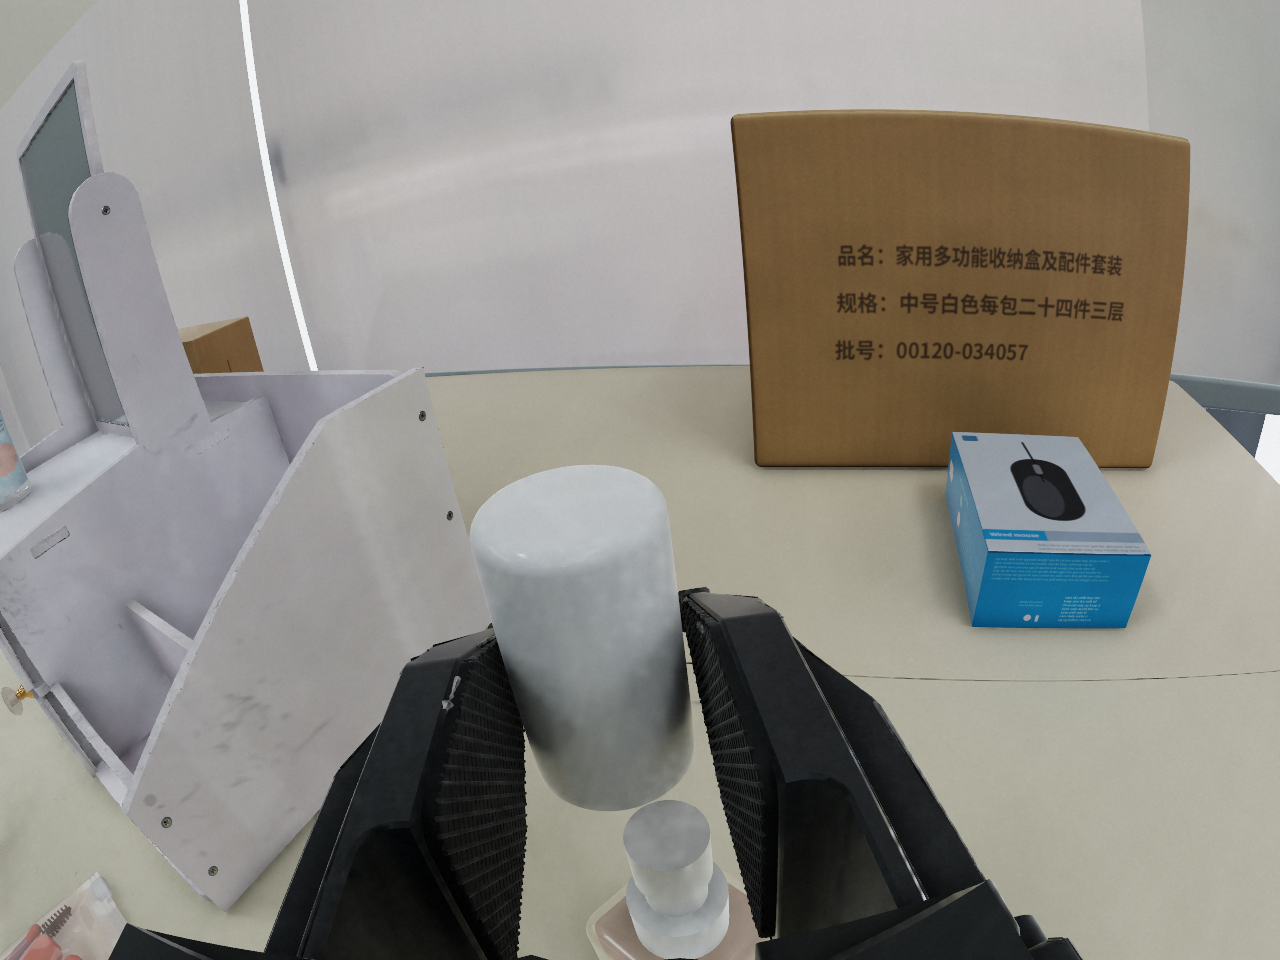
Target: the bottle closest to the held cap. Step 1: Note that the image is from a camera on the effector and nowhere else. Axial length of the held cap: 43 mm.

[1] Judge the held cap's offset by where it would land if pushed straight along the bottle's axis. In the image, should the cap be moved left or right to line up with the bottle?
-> Right

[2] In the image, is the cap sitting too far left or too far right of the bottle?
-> Left

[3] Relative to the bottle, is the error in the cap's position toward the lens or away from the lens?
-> Away from the lens

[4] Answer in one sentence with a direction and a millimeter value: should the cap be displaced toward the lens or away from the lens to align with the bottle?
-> It should be displaced 5.7 mm toward the lens.
